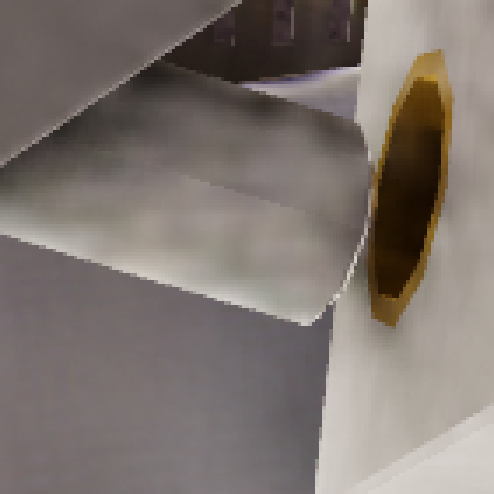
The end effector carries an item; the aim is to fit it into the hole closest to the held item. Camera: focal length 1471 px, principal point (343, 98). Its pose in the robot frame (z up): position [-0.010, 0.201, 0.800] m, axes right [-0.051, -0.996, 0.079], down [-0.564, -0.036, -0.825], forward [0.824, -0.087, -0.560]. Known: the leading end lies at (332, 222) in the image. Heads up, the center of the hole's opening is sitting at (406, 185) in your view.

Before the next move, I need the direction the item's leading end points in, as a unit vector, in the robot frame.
[0.08, -0.93, -0.37]

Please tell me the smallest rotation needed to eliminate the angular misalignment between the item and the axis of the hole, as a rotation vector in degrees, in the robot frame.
[-10, 1, -4]

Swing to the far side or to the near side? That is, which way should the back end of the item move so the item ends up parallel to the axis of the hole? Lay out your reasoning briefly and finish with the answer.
If it were straight, the item would be seen about 78° from end-on
It's seen about 69° from end-on
Its back end leans 78 - 69 = 9° to the near side, so its leading end points to the far side
So: far side

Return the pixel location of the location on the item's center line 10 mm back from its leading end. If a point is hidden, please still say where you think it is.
(157, 171)

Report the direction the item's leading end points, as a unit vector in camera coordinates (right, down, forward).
[0.89, 0.29, 0.35]

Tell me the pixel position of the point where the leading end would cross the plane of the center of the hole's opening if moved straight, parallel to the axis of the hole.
(387, 233)

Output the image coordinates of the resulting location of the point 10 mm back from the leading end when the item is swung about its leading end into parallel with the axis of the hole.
(147, 186)
